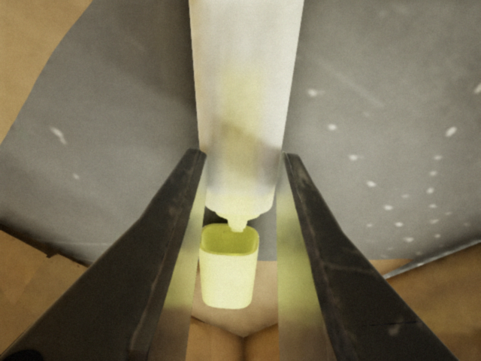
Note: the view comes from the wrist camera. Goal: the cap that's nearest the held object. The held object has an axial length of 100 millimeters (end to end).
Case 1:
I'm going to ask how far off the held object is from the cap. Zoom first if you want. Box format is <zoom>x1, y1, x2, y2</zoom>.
<zoom>170, 150, 320, 300</zoom>
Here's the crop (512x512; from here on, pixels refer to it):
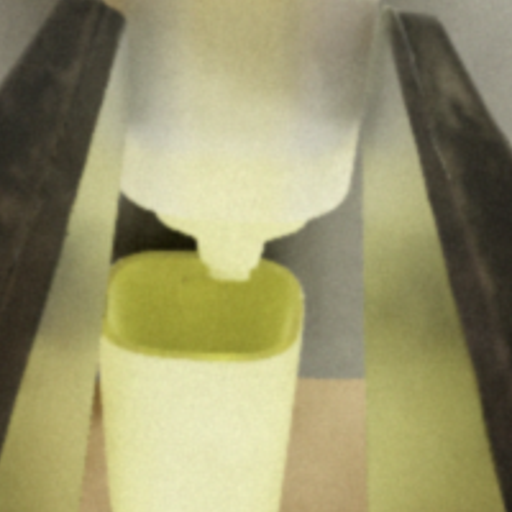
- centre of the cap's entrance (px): [200, 304]
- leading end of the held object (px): [229, 275]
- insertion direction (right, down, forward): [-0.04, 0.73, 0.68]
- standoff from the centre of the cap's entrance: 2.3 mm
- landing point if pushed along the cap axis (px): [228, 288]
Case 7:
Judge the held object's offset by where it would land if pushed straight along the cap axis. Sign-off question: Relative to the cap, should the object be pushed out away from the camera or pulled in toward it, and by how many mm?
In toward the camera, 2.4 mm
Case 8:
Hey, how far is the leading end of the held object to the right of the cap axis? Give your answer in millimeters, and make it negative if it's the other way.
+3.2
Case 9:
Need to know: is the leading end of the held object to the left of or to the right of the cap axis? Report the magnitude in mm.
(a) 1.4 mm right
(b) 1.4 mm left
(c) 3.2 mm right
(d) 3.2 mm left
c
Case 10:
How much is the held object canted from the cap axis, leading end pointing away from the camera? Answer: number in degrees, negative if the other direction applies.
+8
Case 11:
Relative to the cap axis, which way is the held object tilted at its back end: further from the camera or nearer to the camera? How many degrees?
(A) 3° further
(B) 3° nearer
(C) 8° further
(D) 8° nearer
D
